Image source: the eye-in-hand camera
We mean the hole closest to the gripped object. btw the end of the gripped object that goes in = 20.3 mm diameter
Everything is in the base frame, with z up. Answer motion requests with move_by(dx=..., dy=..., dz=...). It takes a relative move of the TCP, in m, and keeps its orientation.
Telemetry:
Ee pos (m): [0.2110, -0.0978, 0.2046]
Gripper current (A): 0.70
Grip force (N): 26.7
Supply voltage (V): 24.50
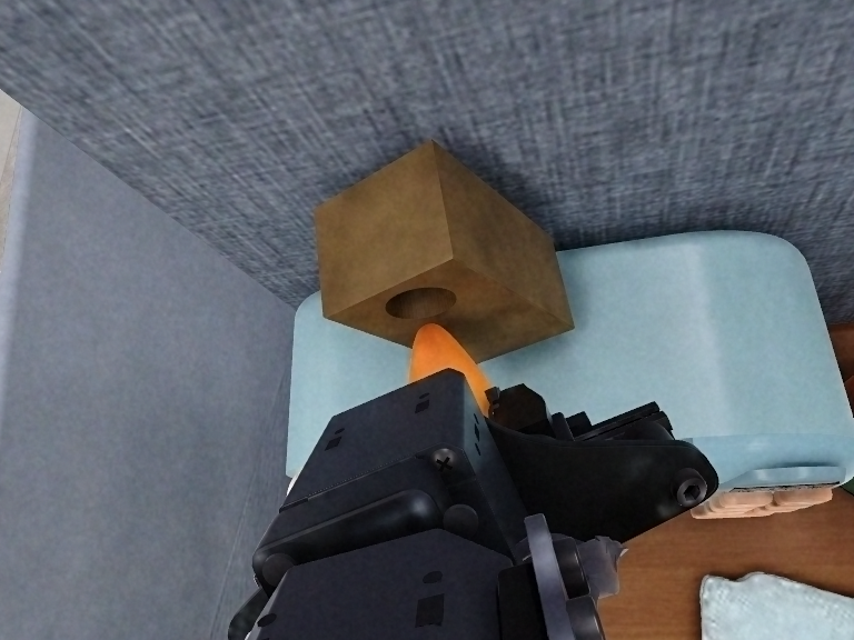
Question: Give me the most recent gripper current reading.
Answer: 0.70 A
